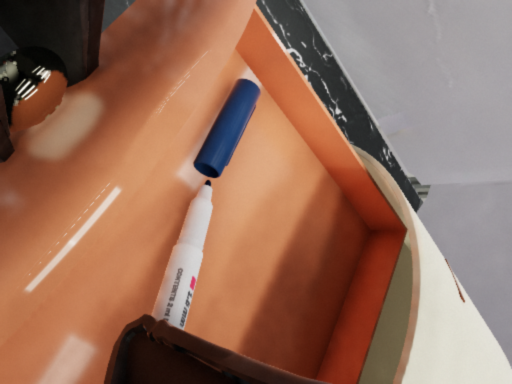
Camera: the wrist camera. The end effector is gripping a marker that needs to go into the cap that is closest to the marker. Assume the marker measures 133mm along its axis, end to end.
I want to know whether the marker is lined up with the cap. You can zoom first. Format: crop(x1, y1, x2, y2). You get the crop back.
crop(150, 150, 250, 250)
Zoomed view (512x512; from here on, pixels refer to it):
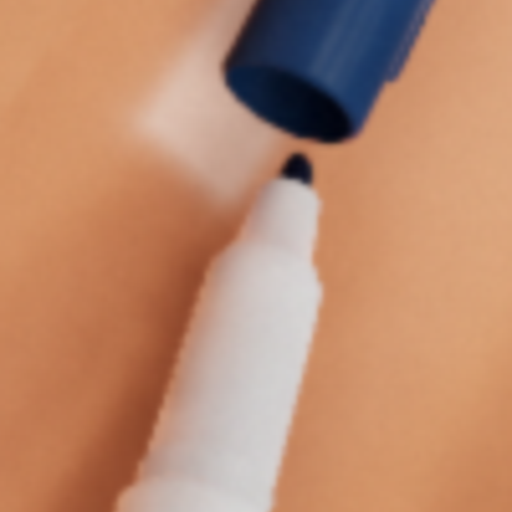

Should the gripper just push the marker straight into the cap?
Not yet. Swing the marker's back end 7.3° to the left and 21.1° away from the viewer, pivoting on its leading end. Shift the marker 2.5 mm to the left. Then guide it straight in.

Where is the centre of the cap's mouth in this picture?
[289, 103]

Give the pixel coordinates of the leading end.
[301, 156]

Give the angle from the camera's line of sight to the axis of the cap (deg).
66.3°

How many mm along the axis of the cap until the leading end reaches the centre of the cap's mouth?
2.6 mm

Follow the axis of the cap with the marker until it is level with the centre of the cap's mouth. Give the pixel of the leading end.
[316, 126]

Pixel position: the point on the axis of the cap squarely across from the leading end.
[274, 132]
